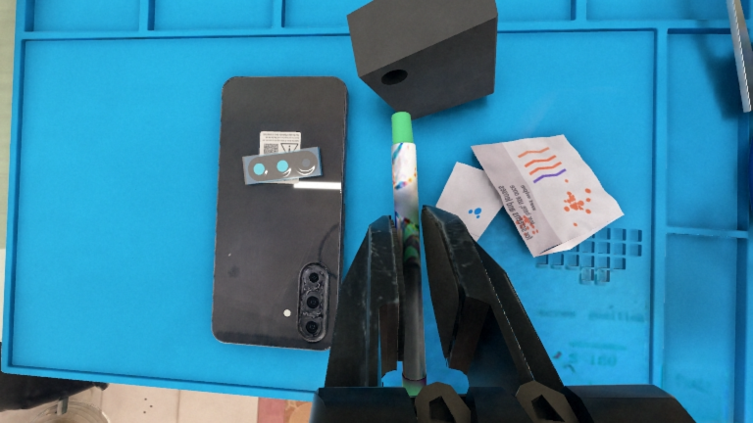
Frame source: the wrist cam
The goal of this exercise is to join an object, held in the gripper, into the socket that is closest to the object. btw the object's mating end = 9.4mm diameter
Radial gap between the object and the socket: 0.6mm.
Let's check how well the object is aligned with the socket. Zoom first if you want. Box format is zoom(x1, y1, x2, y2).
zoom(290, 20, 470, 200)
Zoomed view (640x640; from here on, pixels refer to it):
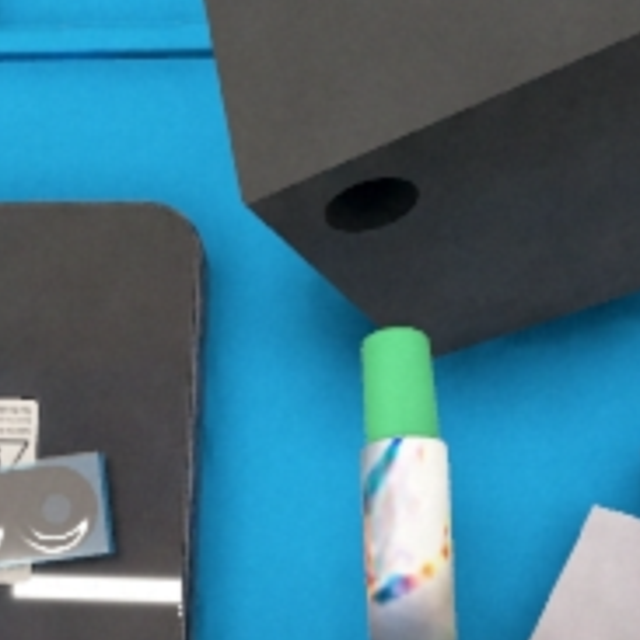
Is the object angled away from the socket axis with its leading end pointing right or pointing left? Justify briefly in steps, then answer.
Leading end at (395, 337)
20 mm back along its center line: (402, 521)
If it were straight, that would be at (429, 518)
The difference has a component of 27.1 px left
At about 9.41 px/mm, that's 27.1 / 9.41 = 2.9 mm
Its rear end leans asin(2.9 / 20) = 8° that way, so its leading end points right
=> right
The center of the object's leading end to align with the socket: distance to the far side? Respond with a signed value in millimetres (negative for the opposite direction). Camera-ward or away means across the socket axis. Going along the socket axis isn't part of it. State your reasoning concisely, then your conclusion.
Leading end at (395, 337), socket at (371, 206)
Gap along the axis ≈ 15.6 mm
Pushed straight in, it lands at (368, 198)
Its miss has a component of 8.5 px to the near side
Scale that way ≈ 4.69 px/mm
Offset = 8.5 / 4.69 = 1.8 mm
=> 1.8
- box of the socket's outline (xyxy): [324, 177, 418, 232]
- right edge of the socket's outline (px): (419, 193)
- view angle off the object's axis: 69 degrees
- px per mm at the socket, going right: 9.2
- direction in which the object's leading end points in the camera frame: [-0.04, -1.00, 0.01]
